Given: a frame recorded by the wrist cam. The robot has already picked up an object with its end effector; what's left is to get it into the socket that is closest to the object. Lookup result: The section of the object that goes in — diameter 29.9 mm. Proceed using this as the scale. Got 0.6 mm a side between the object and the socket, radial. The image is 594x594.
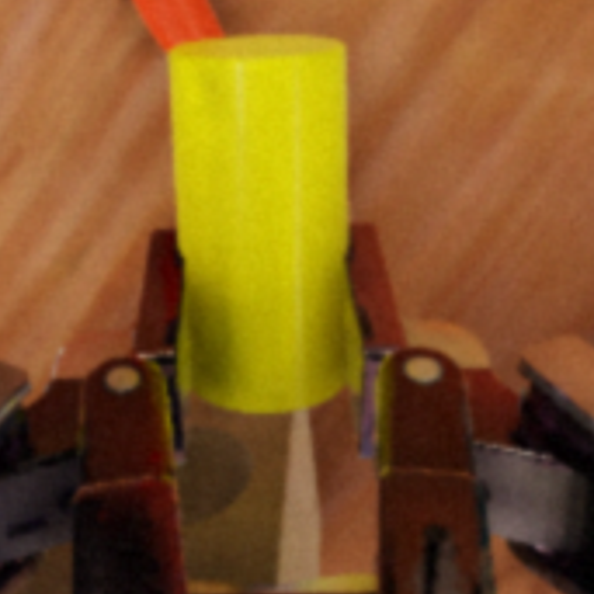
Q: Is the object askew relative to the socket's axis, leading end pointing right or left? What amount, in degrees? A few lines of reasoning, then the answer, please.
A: Leading end at (267, 371)
50 mm back along its center line: (258, 100)
If it were straight, that would be at (234, 106)
The difference has a component of 25.8 px right
At about 5.91 px/mm, that's 25.8 / 5.91 = 4.4 mm
Its tail end leans asin(4.4 / 50) = 5° that way, so its leading end points left
Answer: left, 5°
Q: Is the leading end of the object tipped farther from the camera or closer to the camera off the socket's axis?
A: closer
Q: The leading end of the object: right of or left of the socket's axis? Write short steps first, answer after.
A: Leading end at (267, 371), socket at (172, 473)
Gap along the axis ≈ 21.9 mm
Pushed straight in, it lands at (280, 475)
Its miss has a component of 106.5 px right
Scale that way ≈ 5.28 px/mm
Offset = 106.5 / 5.28 = 20.2 mm
Answer: right
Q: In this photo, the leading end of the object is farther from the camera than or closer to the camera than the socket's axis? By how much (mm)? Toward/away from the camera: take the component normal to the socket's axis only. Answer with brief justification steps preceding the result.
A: Leading end at (267, 371), socket at (172, 473)
Gap along the axis ≈ 21.9 mm
Pushed straight in, it lands at (280, 475)
Its miss has a component of 20.2 px closer to the camera
Scale that way ≈ 3.33 px/mm
Offset = 20.2 / 3.33 = 6.1 mm
Answer: closer, 6.1 mm
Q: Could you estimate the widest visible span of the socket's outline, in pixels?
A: 163 px
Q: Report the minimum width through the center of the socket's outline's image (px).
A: 100 px
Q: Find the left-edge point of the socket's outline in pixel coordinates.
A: (92, 487)
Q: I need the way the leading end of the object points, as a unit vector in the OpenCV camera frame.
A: [0.04, 0.98, 0.20]
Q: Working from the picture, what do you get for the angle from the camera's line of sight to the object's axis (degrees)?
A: 63°
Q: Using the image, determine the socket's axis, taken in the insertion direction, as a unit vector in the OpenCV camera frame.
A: [0.12, 0.96, 0.26]
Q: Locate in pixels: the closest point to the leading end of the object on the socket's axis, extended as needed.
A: (156, 372)
